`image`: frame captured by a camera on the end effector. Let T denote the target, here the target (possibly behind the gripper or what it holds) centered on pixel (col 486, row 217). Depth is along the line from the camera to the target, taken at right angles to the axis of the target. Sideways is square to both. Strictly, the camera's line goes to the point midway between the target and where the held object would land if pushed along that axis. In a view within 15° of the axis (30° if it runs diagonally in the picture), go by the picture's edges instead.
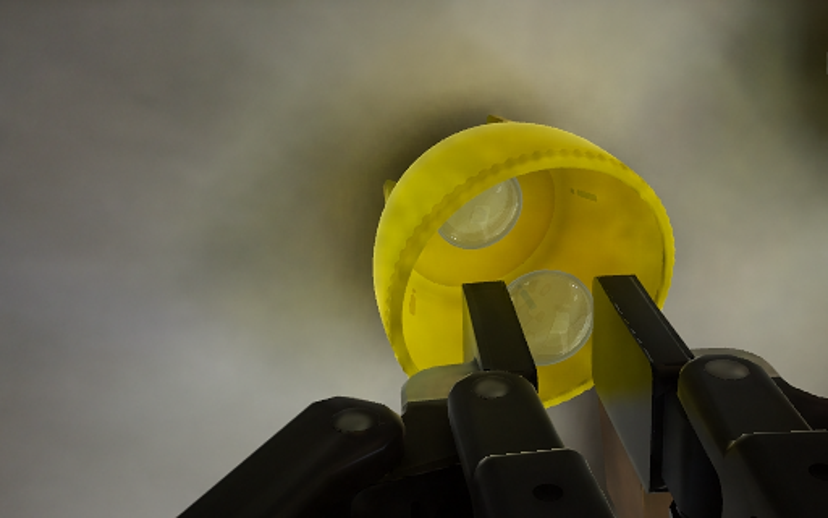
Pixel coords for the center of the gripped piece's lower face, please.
(540, 309)

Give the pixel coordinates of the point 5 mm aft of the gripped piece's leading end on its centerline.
(545, 326)

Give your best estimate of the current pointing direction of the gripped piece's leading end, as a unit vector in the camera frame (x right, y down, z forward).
[-0.08, -0.56, 0.82]

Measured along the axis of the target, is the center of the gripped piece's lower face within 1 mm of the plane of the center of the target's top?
no

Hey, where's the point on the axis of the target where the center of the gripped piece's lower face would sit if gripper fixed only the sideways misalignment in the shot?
(546, 296)

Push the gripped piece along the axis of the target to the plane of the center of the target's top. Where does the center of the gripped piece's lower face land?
(481, 228)

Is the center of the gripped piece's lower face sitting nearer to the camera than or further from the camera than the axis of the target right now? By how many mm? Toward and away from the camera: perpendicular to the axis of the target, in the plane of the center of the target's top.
1.6 mm further

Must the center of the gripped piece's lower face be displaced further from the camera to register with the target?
no

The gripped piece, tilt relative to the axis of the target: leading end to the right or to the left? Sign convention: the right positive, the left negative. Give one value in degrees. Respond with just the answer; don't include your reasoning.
12

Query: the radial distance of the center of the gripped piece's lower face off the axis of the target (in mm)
2.8
